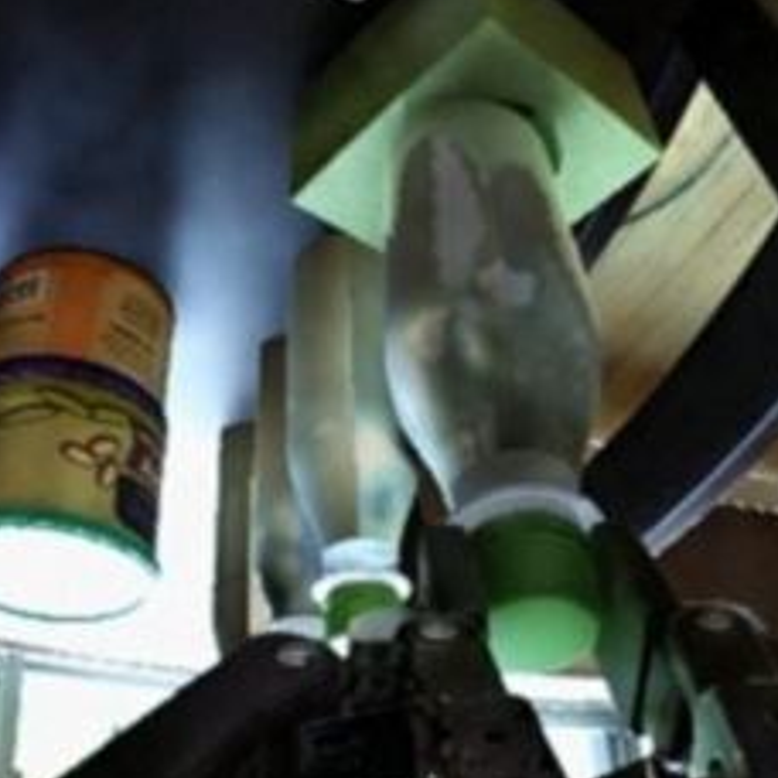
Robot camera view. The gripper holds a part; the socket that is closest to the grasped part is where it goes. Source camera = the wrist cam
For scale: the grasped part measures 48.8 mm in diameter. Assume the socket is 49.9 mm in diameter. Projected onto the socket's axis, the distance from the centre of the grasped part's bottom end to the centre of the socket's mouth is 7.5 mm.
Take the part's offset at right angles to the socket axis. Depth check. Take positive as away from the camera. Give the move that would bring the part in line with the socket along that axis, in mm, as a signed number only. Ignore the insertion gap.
+2.7

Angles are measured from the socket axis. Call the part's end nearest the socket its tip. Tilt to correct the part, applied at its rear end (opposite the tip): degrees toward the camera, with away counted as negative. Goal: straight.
-14°

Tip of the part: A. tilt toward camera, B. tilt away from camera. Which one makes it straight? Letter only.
A

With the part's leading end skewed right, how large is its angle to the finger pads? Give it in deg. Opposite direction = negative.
0

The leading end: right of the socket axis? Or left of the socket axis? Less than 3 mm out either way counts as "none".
left

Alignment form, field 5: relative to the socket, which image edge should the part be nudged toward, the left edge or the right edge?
Right edge

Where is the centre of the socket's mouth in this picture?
(481, 162)

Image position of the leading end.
(467, 175)

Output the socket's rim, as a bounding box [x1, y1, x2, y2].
[399, 97, 562, 221]

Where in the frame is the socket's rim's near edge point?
(470, 98)

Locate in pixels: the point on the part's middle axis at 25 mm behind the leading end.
(473, 217)

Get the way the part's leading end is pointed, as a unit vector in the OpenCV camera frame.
[-0.02, -0.62, 0.78]

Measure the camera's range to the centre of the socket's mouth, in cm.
29.8 cm

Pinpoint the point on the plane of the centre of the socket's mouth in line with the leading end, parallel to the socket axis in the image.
(464, 159)
